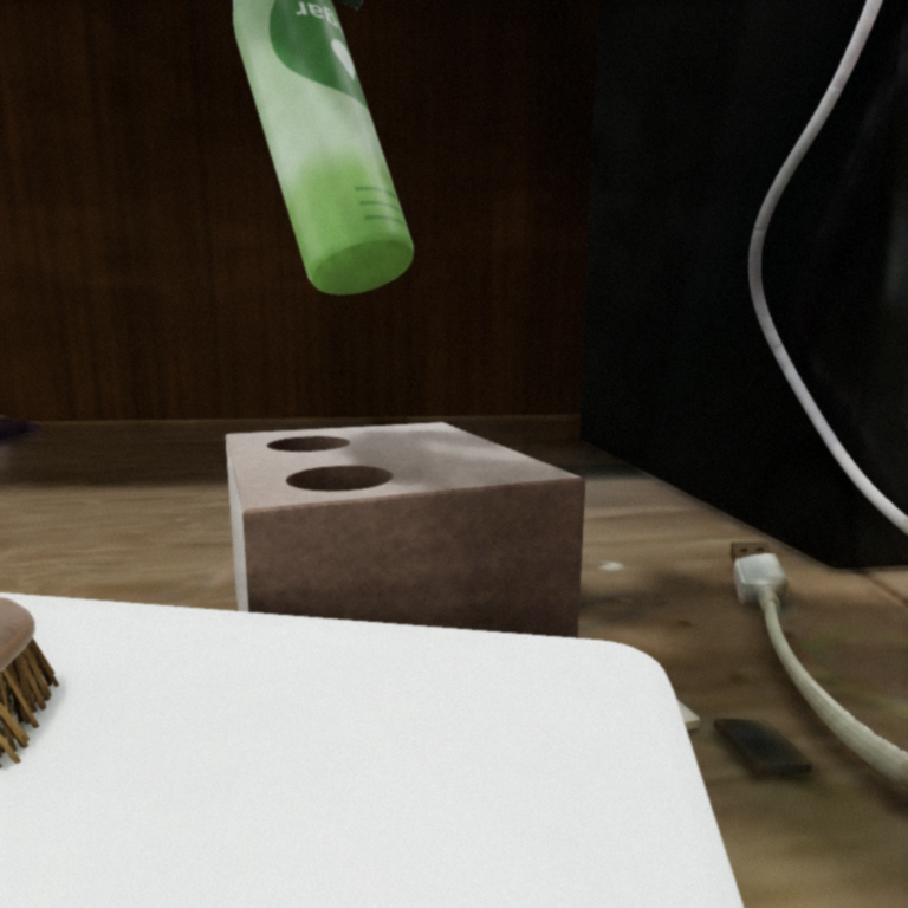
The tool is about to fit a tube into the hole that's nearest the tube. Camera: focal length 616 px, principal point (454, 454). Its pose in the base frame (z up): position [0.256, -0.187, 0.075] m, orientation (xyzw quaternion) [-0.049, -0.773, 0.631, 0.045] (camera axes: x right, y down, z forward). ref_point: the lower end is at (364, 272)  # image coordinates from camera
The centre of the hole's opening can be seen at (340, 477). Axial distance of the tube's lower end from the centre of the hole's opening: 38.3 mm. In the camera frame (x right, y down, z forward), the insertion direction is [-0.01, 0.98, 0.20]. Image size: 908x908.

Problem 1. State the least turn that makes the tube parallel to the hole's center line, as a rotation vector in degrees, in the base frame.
[-20, -16, 0]
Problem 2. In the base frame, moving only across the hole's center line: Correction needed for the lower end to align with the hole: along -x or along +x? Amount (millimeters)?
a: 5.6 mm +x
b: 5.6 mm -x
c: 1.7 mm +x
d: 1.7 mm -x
a
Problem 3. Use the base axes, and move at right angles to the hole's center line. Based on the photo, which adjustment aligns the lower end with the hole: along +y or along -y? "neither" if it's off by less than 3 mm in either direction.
-y
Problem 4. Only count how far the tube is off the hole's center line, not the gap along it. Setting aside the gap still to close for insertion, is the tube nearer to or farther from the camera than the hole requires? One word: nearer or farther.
nearer
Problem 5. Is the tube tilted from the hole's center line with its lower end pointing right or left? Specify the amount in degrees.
Right, 15 degrees
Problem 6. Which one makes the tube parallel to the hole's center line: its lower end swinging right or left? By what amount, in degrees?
Left, 15 degrees
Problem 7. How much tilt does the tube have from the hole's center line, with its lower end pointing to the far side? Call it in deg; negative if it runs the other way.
-21
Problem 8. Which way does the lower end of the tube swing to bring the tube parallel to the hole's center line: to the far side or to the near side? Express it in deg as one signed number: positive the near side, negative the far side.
-21
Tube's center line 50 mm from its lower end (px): (285, 26)
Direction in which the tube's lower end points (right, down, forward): [0.31, 0.94, -0.12]
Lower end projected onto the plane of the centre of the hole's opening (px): (369, 485)
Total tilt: 26 degrees
